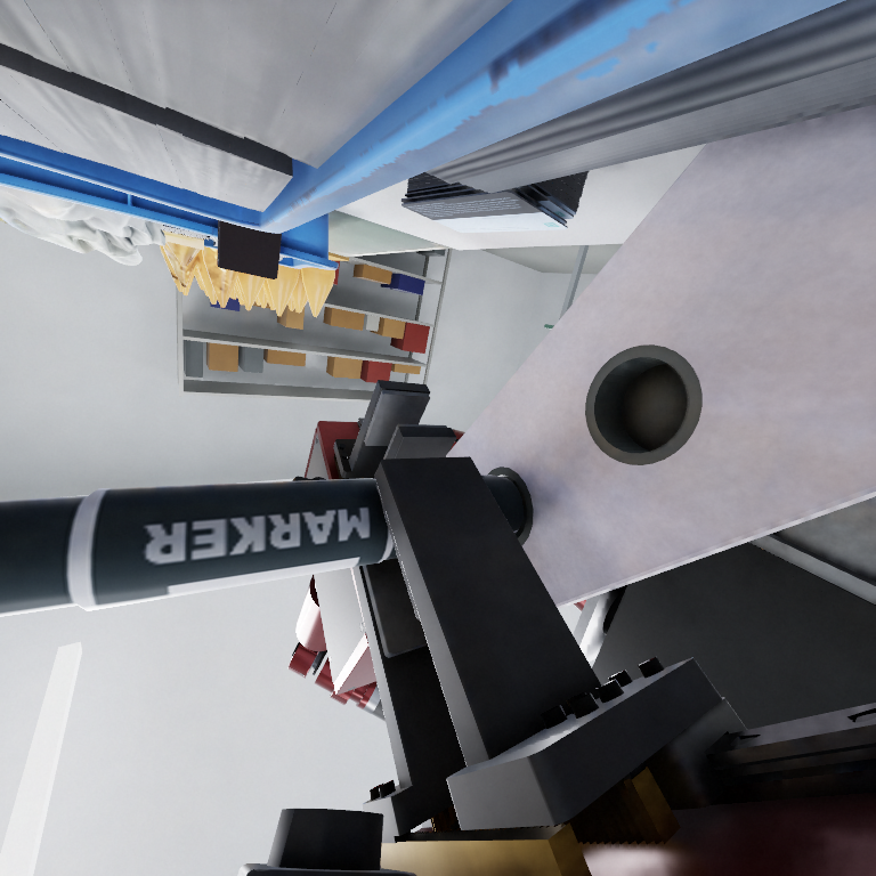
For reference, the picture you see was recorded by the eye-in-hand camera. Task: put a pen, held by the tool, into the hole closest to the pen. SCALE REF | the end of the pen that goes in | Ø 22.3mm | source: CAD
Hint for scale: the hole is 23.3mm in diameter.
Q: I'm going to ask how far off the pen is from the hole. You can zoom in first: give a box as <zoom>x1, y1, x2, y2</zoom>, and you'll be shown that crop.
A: <zoom>260, 300, 640, 680</zoom>
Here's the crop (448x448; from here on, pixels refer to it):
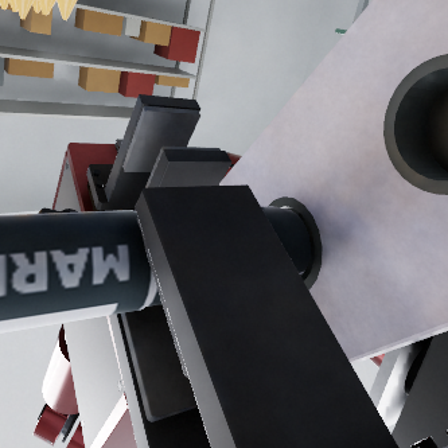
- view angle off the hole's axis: 50 degrees
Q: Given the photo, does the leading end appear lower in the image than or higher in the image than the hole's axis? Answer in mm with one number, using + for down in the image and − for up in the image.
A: 0
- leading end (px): (285, 244)
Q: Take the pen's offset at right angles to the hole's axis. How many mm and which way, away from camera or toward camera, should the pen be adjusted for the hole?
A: 2 mm away from the camera.
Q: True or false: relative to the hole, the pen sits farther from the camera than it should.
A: False
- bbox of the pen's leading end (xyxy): [263, 207, 311, 280]
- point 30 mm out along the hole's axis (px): (200, 253)
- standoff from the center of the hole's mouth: 2 mm
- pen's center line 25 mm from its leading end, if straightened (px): (212, 250)
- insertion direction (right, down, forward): [0.86, 0.02, 0.50]
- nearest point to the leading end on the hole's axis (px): (281, 245)
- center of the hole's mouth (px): (287, 245)
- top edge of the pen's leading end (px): (280, 207)
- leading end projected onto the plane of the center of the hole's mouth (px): (291, 243)
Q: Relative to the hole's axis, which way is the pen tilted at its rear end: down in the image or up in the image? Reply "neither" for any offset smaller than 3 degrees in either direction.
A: neither
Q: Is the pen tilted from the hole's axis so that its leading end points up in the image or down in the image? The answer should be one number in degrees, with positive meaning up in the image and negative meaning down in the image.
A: 0
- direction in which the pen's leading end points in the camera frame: [0.86, 0.02, 0.52]
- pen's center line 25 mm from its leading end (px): (213, 251)
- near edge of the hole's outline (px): (314, 242)
